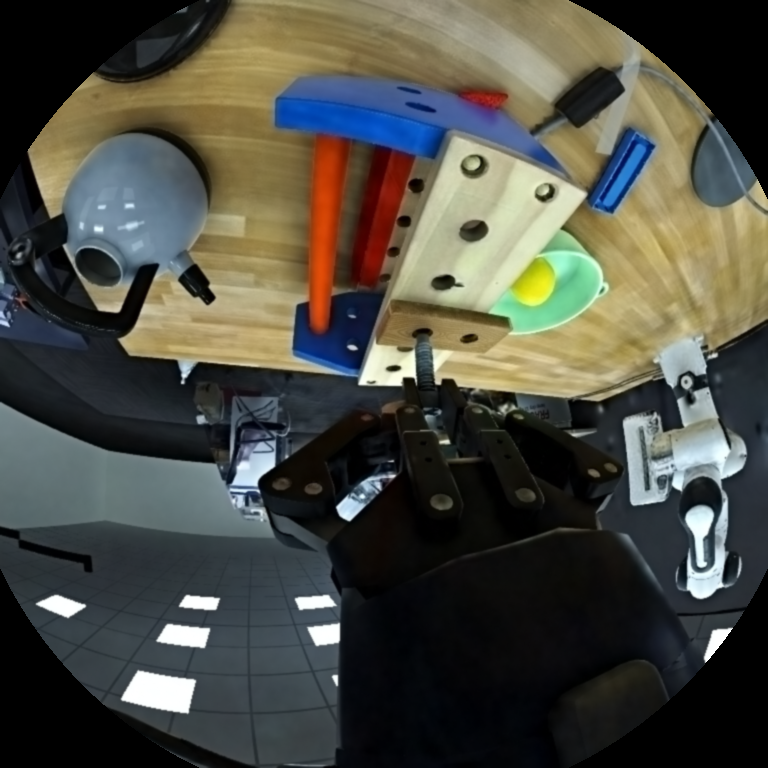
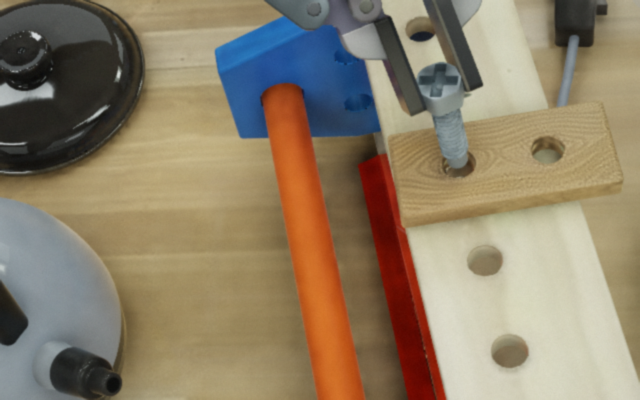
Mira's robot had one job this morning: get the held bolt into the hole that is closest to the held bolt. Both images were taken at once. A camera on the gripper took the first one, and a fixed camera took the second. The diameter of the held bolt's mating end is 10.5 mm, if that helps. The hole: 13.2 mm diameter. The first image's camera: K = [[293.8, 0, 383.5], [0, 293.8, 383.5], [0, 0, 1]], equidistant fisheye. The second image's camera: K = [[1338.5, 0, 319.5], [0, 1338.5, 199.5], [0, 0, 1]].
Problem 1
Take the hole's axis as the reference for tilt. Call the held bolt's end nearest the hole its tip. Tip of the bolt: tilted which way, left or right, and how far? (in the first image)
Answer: 3° to the right
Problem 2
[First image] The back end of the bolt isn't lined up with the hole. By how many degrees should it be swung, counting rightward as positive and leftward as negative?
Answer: +3°
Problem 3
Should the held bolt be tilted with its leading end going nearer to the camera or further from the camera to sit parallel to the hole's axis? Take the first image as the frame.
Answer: nearer
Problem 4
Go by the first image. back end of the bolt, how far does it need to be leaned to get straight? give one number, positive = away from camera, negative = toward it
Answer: +5°
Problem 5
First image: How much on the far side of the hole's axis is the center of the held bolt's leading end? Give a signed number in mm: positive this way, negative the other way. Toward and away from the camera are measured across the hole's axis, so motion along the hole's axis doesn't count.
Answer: -0.1
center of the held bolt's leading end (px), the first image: (422, 336)
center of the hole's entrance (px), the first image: (422, 333)
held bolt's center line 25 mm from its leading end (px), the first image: (424, 370)
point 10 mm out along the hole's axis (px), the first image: (424, 347)
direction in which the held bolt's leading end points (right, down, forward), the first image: [0.01, -0.91, 0.42]
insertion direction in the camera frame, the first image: [-0.07, -0.93, 0.35]
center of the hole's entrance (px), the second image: (458, 163)
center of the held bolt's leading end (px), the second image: (457, 160)
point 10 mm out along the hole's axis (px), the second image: (457, 149)
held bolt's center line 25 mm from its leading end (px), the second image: (448, 123)
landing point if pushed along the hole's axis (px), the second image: (457, 163)
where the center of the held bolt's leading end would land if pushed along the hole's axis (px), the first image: (422, 333)
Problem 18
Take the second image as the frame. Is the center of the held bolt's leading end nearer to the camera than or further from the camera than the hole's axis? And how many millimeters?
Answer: 0.1 mm further
